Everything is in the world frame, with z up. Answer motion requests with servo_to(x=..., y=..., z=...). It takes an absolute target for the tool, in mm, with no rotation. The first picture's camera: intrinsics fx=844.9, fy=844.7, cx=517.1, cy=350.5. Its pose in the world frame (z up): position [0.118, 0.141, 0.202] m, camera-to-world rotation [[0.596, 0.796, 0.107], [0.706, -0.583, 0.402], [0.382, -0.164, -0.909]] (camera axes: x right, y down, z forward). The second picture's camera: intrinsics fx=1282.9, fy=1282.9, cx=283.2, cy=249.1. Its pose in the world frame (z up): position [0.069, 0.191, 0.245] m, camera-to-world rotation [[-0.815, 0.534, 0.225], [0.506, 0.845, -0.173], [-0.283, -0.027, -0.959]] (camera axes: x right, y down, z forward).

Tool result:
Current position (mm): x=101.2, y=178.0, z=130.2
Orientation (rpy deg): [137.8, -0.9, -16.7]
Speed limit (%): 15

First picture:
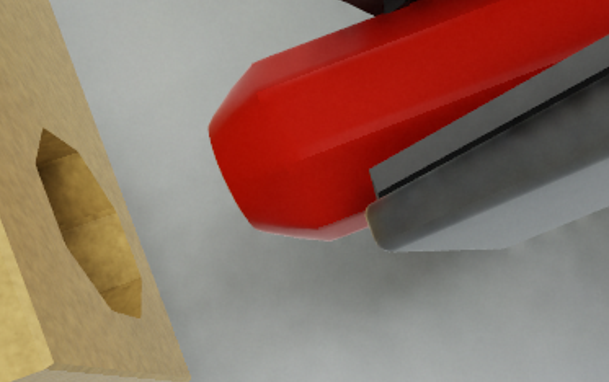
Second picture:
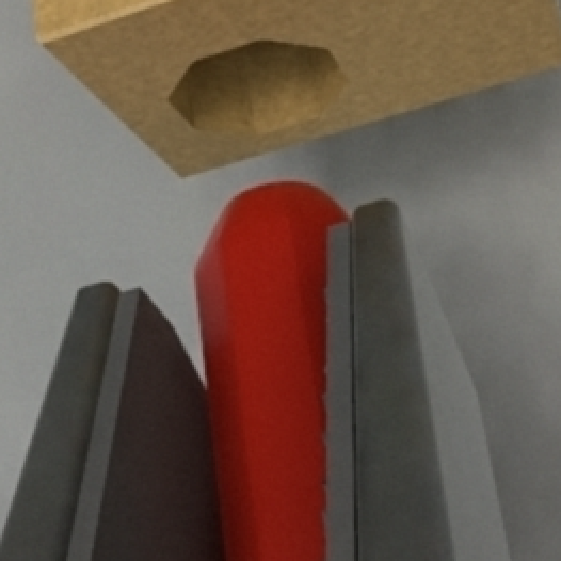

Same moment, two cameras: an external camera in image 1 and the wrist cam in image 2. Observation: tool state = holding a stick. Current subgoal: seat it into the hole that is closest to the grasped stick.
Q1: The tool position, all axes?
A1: x=101.2, y=178.0, z=130.2
